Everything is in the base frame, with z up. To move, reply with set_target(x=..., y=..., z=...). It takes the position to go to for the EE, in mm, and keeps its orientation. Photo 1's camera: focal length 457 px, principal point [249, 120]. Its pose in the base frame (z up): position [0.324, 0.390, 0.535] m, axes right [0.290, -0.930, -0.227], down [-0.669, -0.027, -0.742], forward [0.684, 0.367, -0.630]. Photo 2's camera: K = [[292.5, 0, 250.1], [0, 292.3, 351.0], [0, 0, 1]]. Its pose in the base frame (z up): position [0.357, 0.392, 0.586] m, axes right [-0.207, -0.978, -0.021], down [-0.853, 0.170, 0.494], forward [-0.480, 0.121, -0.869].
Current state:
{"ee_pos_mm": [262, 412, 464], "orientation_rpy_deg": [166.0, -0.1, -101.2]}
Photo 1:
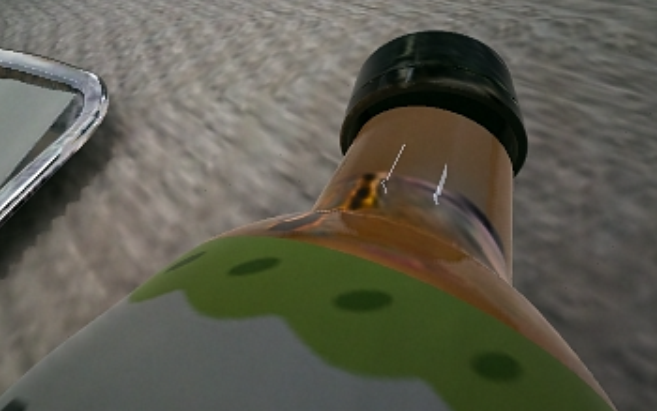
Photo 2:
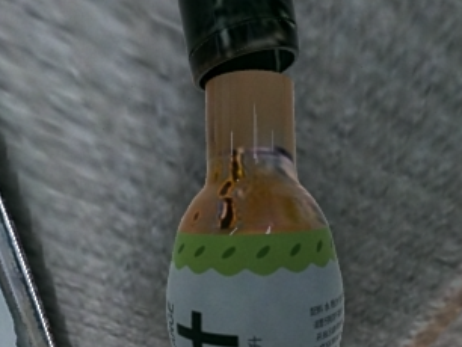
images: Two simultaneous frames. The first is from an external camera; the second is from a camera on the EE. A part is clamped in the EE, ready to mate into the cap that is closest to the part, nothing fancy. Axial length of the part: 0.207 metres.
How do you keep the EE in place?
set_target(x=262, y=412, z=464)
